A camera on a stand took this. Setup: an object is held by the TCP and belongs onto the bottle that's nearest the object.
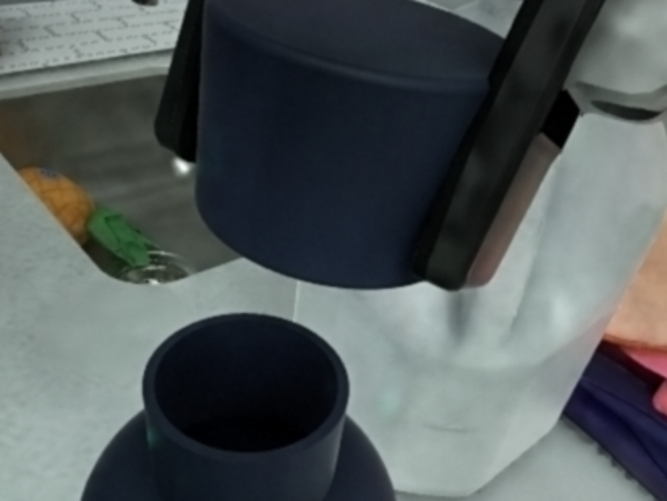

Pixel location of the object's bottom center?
[331, 213]
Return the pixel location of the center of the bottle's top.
[248, 379]
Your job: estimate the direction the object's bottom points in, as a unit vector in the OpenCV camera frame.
[-0.18, 0.75, 0.64]
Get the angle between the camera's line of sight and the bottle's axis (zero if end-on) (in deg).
43.9
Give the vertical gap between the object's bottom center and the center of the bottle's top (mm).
29.7
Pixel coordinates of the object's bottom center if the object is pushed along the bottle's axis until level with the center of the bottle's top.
[313, 350]
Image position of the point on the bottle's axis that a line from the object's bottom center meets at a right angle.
[253, 237]
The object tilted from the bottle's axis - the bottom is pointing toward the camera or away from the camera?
toward
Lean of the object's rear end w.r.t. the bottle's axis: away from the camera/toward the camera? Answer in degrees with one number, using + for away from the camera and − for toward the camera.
+2.6
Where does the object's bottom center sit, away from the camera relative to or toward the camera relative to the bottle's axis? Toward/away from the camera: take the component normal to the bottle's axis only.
away
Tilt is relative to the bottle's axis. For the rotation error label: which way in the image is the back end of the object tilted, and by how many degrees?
Right, 3.8°
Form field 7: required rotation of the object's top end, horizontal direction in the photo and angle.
Left, 3.8°
